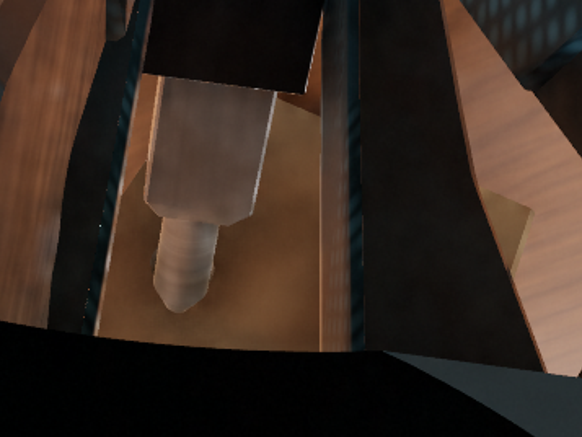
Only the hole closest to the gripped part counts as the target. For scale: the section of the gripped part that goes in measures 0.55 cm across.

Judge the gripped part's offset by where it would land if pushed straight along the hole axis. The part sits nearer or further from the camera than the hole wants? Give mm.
Nearer, 6.4 mm.

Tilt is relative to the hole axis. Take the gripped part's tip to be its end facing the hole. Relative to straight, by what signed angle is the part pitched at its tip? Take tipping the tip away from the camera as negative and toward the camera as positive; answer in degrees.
+12°
